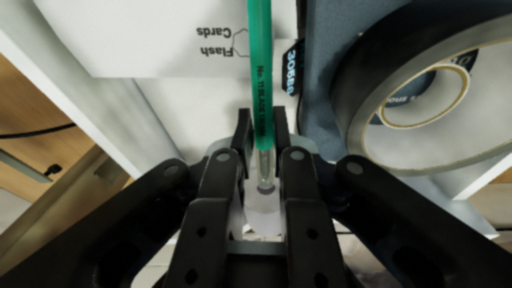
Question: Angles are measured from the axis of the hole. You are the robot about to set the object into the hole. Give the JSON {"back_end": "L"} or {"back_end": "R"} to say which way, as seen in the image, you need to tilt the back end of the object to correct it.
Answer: {"back_end": "L"}
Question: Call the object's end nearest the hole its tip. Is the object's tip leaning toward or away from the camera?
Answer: It's leaning toward the camera.
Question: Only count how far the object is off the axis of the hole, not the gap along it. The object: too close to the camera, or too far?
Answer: Too close
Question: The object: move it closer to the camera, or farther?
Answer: Farther
